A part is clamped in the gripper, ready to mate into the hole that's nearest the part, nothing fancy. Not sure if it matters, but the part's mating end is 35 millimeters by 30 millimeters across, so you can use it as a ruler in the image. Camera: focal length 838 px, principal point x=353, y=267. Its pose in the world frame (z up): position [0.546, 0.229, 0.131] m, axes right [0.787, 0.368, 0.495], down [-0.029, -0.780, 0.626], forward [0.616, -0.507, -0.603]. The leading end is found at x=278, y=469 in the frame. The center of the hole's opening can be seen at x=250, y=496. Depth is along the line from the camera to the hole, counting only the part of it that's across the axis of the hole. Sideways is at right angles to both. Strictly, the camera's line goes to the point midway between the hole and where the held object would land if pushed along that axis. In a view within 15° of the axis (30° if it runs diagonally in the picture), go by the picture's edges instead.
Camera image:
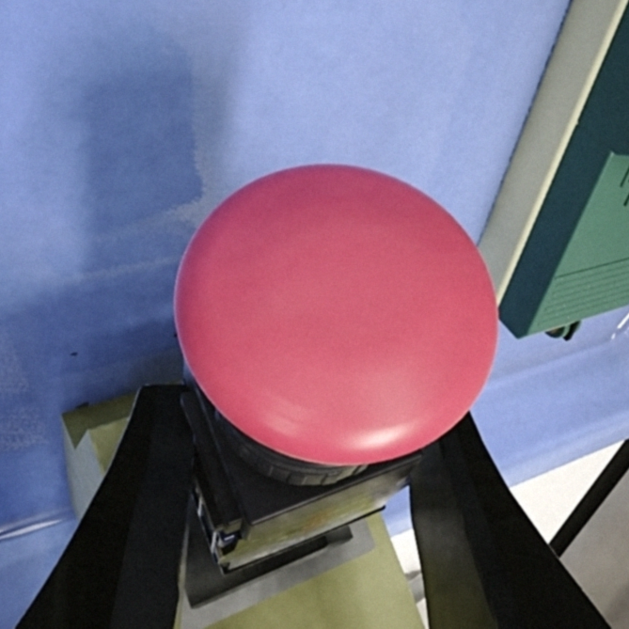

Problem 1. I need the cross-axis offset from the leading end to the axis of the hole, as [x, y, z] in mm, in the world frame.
[-2.2, -1.7, 2.3]

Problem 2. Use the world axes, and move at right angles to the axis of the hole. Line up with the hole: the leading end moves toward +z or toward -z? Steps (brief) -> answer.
Move toward the bottom of the picture ≈ 2.2 mm, along [0.23, -0.42, 0.88]
Move away from the viewer ≈ -2.8 mm, along [0.95, 0.27, -0.12]
z: 2.2 × 0.88 + -2.8 × -0.12 = 2.3 mm
=> +z

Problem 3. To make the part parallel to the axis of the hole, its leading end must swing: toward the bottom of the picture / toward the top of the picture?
up

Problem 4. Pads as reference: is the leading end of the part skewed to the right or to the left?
left

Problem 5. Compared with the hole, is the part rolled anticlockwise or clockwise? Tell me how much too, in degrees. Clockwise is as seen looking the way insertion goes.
clockwise, 1°

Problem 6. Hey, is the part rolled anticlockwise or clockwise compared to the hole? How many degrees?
clockwise, 1°

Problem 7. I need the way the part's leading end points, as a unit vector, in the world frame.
[0.37, -0.88, -0.30]

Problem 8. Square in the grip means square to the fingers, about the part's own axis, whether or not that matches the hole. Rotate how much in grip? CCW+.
-21°

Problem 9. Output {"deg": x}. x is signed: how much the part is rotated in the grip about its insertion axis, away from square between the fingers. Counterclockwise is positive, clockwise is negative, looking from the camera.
{"deg": 21}

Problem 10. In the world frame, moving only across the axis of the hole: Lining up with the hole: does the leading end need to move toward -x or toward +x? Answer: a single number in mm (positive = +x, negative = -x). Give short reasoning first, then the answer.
Move toward the bottom of the picture ≈ 2.2 mm, along [0.23, -0.42, 0.88]
Move away from the viewer ≈ -2.8 mm, along [0.95, 0.27, -0.12]
x: 2.2 × 0.23 + -2.8 × 0.95 = -2.2 mm
=> -2.2

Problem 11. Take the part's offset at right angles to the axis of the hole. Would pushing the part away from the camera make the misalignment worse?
Yes

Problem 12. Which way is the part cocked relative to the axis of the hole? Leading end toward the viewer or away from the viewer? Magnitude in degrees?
away, 9°
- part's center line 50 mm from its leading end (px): x=313, y=374
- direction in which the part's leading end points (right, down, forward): [-0.18, 0.48, 0.86]
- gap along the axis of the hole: 13.5 mm
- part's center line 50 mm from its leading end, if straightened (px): x=388, y=408
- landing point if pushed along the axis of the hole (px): x=257, y=481
